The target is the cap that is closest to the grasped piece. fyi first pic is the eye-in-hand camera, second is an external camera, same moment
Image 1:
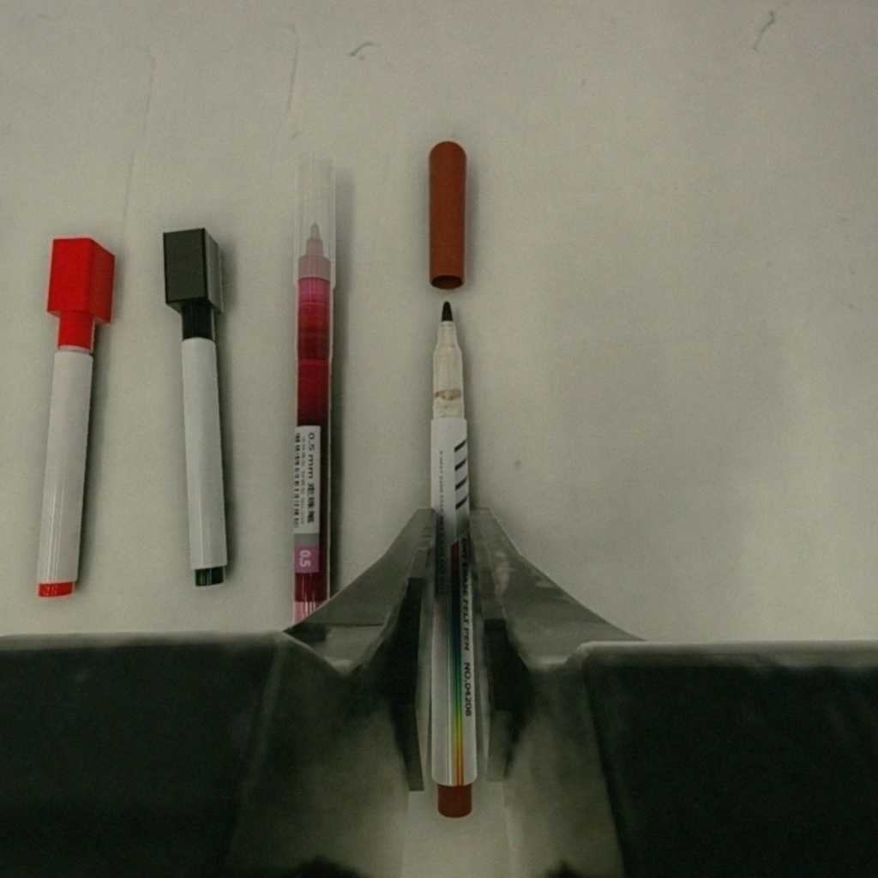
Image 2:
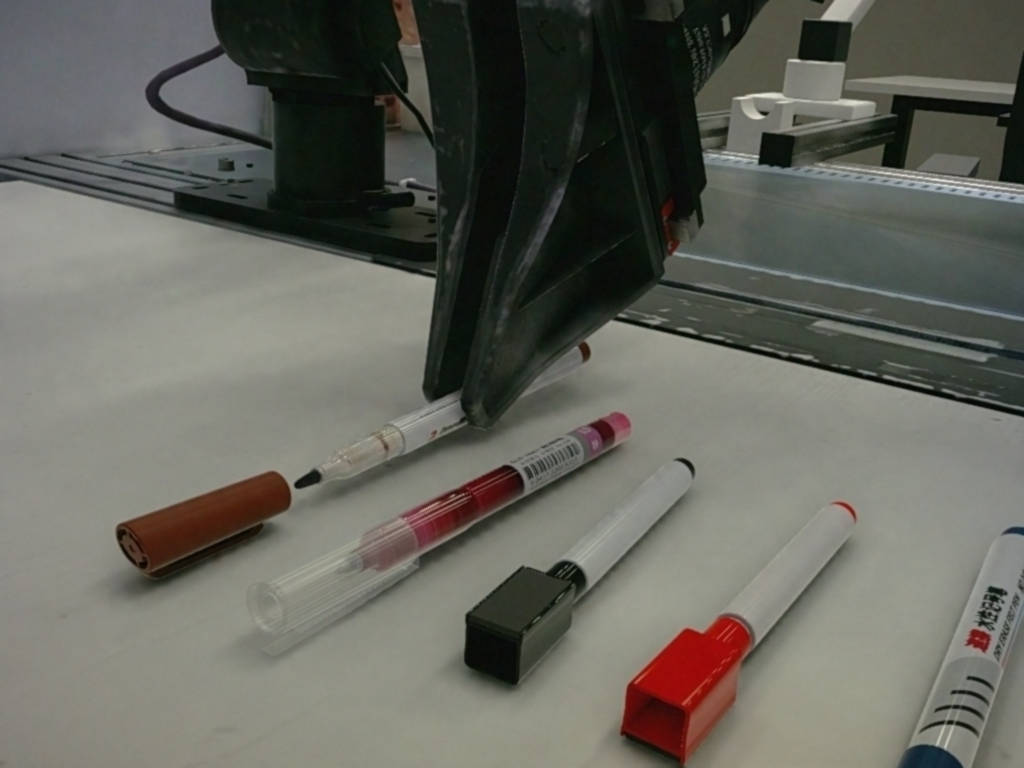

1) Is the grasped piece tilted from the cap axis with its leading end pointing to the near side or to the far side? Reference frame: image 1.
far side
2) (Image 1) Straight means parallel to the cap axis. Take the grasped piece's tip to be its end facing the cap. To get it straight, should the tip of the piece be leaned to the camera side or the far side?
Lean it 3° to the camera side.
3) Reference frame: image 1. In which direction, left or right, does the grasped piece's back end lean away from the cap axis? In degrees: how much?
right, 1°
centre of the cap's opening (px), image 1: [447, 282]
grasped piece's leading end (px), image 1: [446, 301]
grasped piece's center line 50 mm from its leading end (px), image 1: [449, 467]
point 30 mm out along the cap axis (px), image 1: [446, 380]
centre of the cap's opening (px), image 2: [277, 491]
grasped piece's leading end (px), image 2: [294, 486]
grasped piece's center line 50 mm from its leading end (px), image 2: [423, 425]
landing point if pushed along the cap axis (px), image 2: [277, 493]
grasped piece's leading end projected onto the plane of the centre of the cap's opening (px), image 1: [446, 283]
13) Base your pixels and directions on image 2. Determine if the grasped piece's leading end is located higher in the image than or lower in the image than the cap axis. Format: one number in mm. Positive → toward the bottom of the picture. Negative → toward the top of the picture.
0.4
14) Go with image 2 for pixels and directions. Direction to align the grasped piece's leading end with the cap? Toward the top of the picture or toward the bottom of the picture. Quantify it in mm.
up, 0.4 mm
